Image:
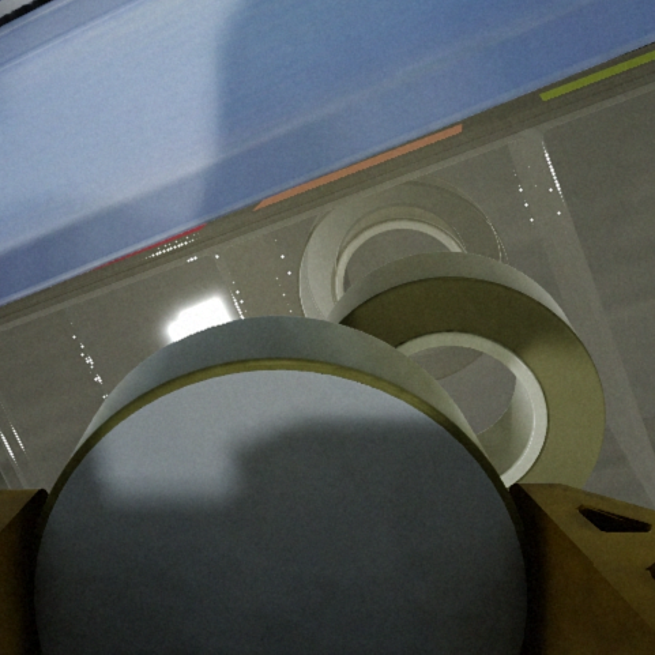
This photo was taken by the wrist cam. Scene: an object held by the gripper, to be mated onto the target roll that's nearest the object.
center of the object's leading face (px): (278, 517)
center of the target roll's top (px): (450, 419)
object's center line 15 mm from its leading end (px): (278, 588)
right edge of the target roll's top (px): (607, 429)
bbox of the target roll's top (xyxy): [303, 279, 606, 549]
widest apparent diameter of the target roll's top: 305 px
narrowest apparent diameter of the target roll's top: 270 px
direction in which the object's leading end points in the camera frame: [0.02, -0.14, 0.99]
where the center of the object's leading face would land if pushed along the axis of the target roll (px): (312, 371)
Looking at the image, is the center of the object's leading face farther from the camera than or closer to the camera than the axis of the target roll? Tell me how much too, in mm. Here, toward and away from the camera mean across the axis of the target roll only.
closer, 8.1 mm
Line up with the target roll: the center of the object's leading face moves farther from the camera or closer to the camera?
farther
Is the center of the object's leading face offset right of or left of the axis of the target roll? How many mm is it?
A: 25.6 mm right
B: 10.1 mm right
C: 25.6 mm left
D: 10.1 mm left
C
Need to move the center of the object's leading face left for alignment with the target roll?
no
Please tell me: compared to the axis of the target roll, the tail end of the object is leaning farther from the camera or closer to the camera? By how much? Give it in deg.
closer, 5°
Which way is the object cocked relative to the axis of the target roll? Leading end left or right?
left
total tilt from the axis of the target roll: 9°
